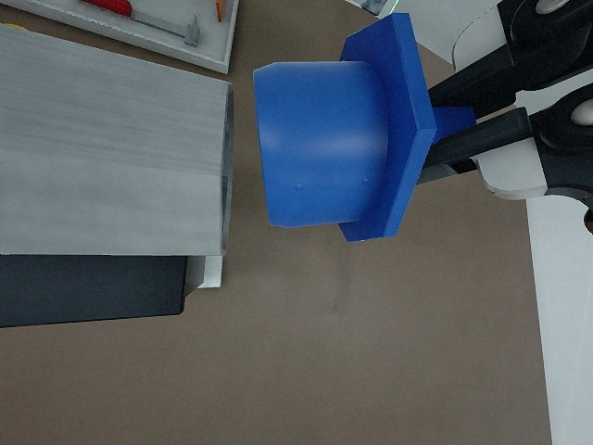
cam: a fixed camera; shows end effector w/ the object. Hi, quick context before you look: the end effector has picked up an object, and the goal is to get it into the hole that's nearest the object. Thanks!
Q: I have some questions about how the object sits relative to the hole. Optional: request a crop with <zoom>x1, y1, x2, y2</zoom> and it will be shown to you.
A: <zoom>140, 0, 500, 360</zoom>
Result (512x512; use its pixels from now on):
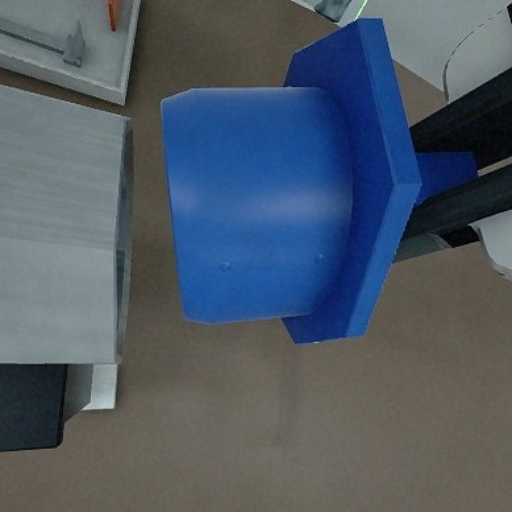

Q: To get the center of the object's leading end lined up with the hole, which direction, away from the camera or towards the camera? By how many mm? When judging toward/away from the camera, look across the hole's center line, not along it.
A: Hard to tell from this view: somewhere between 3.0 mm towards and 16.0 mm away. A closer look or another angle would help.

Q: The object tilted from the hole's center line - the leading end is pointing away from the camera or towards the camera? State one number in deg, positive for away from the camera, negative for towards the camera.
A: 8.0

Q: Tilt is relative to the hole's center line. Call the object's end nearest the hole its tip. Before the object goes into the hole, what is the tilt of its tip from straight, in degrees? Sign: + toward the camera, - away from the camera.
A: -8.0°

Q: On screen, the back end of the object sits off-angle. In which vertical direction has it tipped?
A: Up

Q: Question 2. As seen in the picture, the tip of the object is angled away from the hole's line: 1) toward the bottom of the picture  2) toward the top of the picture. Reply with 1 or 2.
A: 1
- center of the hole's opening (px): (126, 251)
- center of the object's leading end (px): (175, 224)
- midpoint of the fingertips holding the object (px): (345, 228)
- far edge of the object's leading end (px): (177, 226)
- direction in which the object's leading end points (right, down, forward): [-0.99, 0.10, -0.11]
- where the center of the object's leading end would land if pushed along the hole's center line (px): (125, 216)
